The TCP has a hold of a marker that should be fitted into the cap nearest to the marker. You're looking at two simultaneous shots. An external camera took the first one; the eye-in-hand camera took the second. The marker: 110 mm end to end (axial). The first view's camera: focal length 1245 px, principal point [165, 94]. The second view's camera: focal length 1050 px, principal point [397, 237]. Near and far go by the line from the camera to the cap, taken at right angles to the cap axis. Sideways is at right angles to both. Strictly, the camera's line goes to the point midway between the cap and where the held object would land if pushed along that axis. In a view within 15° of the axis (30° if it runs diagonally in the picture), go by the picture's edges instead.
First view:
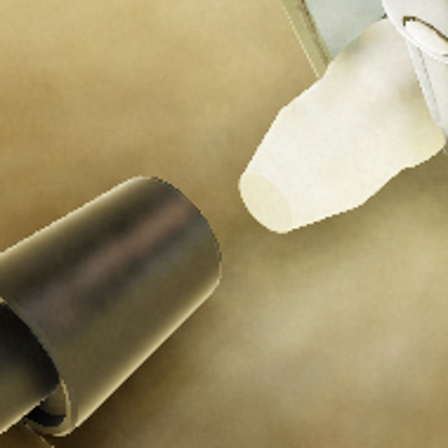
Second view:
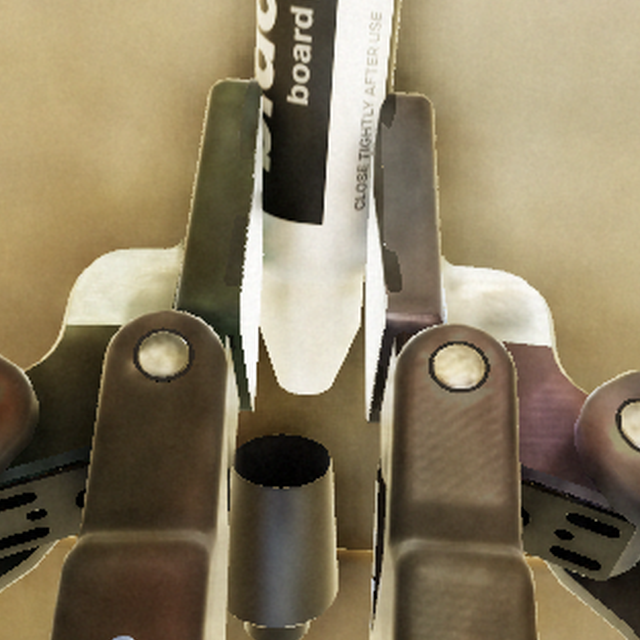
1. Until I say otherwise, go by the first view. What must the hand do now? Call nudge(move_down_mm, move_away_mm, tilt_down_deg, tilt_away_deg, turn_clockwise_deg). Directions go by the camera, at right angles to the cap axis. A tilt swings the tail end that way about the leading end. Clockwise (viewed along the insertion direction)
nudge(-3.6, 0.0, 1, 4, 0)
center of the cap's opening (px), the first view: [169, 236]
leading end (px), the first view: [265, 202]
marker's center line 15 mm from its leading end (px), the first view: [348, 134]
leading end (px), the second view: [305, 379]
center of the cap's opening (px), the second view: [281, 461]
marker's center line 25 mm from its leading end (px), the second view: [315, 223]
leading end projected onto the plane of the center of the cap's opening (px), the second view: [302, 455]
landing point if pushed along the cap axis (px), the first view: [189, 263]
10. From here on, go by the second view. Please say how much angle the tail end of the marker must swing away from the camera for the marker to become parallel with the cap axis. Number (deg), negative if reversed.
+4
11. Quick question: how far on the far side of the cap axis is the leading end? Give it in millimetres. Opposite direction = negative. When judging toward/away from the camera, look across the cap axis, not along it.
+1.9
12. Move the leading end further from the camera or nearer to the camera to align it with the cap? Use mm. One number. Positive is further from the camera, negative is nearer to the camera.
-1.9
